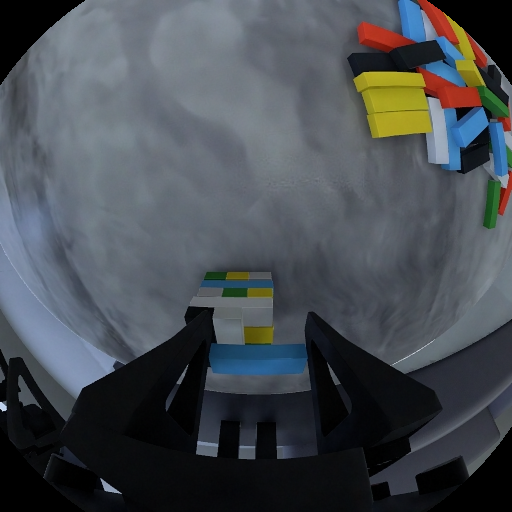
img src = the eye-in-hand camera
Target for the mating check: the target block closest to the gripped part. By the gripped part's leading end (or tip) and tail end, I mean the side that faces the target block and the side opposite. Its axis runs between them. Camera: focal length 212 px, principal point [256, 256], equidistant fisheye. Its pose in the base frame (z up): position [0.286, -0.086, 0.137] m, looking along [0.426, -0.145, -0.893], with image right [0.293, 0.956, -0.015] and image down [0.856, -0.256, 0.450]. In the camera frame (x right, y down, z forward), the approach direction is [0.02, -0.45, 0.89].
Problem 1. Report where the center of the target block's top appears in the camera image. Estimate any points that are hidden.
[258, 336]
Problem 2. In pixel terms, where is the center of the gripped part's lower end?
[258, 353]
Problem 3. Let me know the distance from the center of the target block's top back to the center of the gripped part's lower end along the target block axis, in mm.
20.5 mm
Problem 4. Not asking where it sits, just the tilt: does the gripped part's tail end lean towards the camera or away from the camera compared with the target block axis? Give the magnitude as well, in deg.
0°
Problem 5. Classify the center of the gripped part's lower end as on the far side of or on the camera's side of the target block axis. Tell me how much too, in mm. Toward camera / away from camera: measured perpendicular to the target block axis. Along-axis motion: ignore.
Camera's side, 8.1 mm
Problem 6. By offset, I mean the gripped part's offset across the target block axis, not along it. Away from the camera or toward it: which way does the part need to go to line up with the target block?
away
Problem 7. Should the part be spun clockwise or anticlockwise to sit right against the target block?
anticlockwise
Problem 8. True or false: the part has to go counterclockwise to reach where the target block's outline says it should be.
True.
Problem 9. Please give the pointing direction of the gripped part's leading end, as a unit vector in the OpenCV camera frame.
[0.00, -0.45, 0.89]
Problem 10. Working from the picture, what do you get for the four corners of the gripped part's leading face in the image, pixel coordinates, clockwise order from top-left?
[211, 342], [305, 342], [300, 359], [214, 359]
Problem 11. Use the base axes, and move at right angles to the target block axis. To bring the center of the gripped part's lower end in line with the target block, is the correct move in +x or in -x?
+x
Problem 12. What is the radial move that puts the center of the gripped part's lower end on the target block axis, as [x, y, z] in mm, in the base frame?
[7.9, -2.0, 0.0]
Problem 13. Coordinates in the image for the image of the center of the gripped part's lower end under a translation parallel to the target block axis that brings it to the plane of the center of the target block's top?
[258, 327]
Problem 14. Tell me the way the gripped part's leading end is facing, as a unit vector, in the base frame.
[0.00, -0.01, -1.00]
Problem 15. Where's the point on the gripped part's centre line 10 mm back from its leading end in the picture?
[258, 367]
